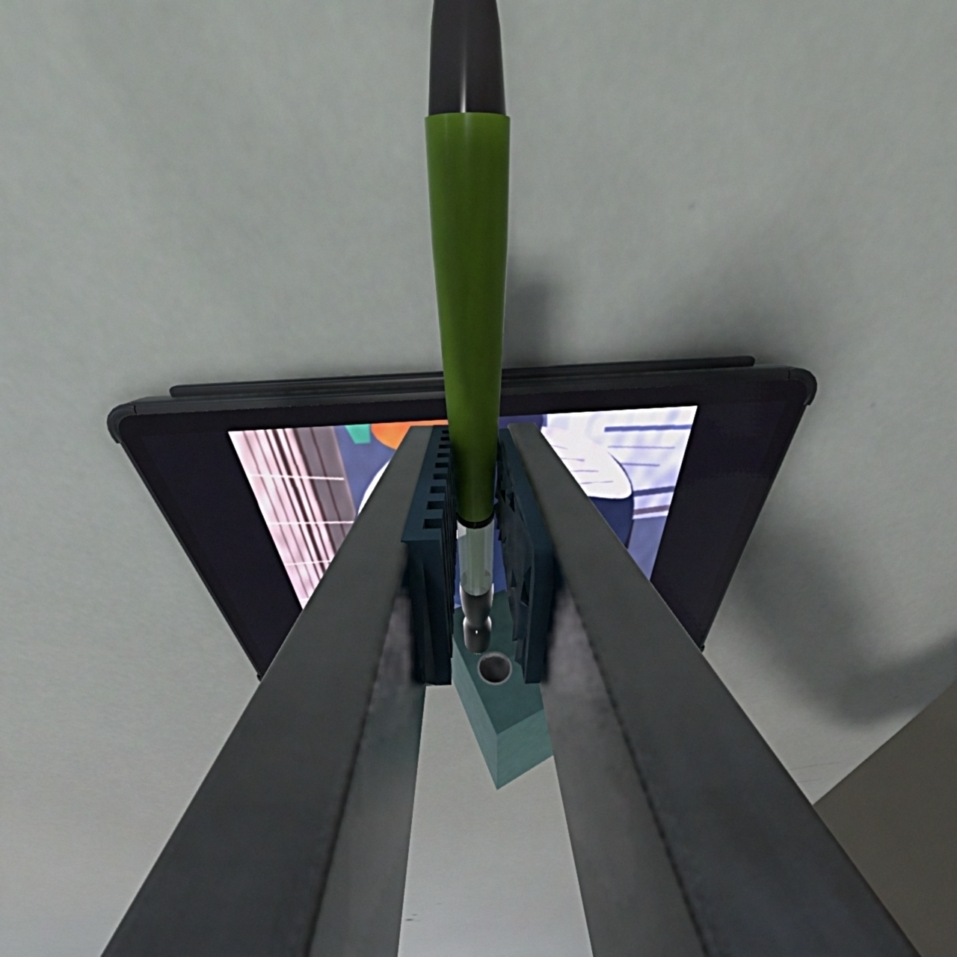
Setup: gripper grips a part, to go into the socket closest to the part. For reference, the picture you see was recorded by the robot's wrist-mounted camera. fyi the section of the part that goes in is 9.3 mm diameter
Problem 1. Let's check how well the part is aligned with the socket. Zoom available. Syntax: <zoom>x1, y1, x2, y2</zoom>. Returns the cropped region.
<zoom>420, 570, 560, 710</zoom>
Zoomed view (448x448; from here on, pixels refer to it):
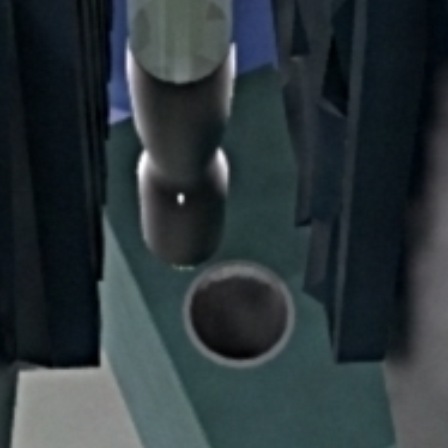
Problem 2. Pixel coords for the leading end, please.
(184, 230)
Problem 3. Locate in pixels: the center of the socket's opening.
(238, 311)
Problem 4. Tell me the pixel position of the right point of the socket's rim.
(288, 310)
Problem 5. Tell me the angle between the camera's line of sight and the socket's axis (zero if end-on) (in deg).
32°
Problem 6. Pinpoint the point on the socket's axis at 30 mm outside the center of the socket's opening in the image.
(238, 140)
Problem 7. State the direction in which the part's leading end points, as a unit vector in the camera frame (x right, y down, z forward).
[0.01, 0.75, 0.66]
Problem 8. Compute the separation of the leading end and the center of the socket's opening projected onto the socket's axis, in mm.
15 mm
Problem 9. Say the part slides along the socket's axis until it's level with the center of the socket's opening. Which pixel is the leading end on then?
(187, 308)
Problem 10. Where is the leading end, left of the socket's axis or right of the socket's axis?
left
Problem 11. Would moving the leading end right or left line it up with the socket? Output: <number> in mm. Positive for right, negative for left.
6
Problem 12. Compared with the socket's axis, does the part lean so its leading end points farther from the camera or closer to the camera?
farther
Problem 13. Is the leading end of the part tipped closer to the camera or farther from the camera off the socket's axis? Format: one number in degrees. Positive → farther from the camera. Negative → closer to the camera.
13
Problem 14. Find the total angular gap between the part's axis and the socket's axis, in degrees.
13°
